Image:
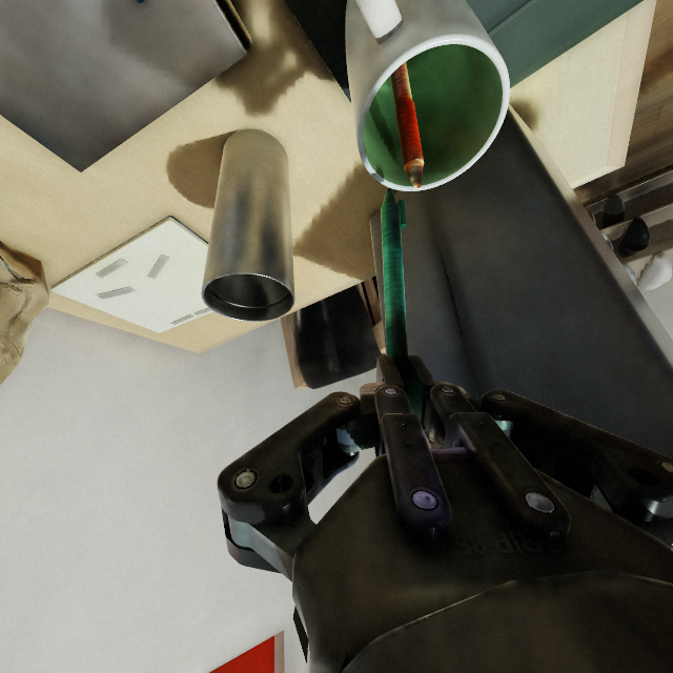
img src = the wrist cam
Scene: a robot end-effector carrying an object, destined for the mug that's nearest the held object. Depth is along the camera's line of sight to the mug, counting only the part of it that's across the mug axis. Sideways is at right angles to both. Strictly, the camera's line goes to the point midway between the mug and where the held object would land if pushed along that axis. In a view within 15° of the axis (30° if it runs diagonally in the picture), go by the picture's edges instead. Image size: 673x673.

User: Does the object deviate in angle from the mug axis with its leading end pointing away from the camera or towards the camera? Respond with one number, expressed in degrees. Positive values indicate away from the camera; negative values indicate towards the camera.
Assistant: -8.4

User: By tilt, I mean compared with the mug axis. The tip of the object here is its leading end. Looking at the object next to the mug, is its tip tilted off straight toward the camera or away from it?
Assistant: Its tip is tilted off toward the camera.

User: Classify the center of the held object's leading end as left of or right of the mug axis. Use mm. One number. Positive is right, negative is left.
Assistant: -31.3

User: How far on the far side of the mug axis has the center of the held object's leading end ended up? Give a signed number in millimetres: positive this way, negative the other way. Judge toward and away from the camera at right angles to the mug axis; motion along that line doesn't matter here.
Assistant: 15.3

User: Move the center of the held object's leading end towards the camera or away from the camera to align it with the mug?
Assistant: Towards

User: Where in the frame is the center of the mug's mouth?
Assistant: (430, 130)

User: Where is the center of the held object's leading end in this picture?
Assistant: (389, 189)

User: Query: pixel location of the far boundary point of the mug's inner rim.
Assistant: (439, 182)

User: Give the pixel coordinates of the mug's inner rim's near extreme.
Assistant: (416, 54)

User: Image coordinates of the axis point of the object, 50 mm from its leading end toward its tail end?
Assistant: (392, 261)

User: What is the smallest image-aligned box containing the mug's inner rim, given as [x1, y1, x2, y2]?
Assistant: [362, 45, 503, 188]

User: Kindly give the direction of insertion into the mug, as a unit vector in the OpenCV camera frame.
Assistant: [-0.08, -0.90, 0.43]

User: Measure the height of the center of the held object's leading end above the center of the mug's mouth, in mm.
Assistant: 14.7 mm

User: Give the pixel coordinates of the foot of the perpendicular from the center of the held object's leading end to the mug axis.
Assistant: (435, 146)

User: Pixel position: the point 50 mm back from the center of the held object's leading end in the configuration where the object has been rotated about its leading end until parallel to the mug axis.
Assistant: (402, 251)

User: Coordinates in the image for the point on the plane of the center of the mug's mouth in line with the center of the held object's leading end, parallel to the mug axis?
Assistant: (385, 173)
